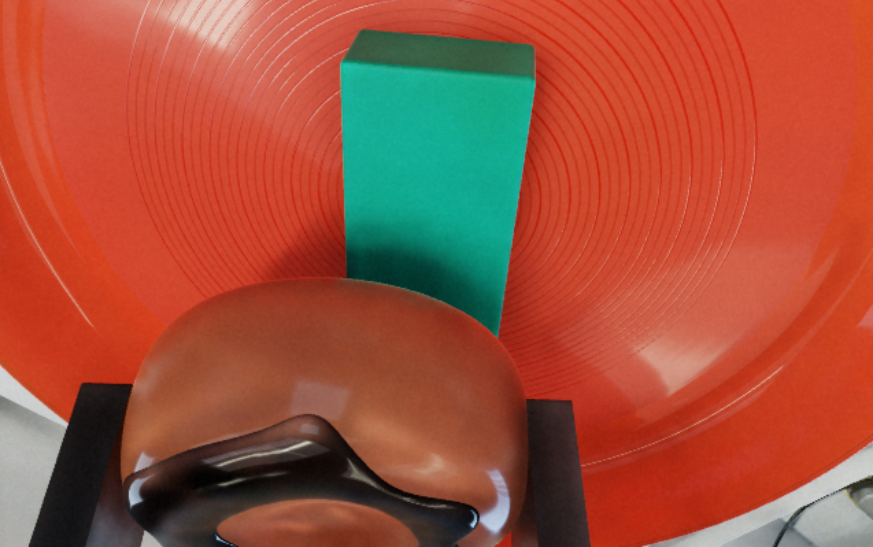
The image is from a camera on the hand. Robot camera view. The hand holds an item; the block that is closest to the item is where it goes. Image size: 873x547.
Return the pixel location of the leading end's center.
(340, 379)
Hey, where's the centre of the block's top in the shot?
(427, 246)
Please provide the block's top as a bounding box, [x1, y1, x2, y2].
[336, 61, 537, 382]
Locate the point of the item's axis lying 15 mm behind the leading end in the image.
(331, 465)
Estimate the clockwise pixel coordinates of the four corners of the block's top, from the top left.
(336, 61), (537, 78), (493, 382), (347, 367)
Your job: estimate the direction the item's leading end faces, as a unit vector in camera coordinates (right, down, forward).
[0.00, -0.78, 0.62]
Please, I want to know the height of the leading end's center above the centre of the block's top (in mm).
15
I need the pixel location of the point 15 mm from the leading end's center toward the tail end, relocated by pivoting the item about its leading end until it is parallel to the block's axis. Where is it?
(319, 452)
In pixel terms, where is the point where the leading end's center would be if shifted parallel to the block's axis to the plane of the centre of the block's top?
(356, 318)
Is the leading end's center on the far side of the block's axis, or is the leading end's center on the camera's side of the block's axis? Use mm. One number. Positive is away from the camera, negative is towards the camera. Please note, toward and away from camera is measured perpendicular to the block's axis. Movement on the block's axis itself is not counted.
19
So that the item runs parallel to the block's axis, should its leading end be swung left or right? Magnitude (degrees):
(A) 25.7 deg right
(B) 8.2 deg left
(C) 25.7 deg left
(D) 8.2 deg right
D
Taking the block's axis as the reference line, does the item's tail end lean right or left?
right
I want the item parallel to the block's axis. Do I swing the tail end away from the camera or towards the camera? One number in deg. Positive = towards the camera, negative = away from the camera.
12.8
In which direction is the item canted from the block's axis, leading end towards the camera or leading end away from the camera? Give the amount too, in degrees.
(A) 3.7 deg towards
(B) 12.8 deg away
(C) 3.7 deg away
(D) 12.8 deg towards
D
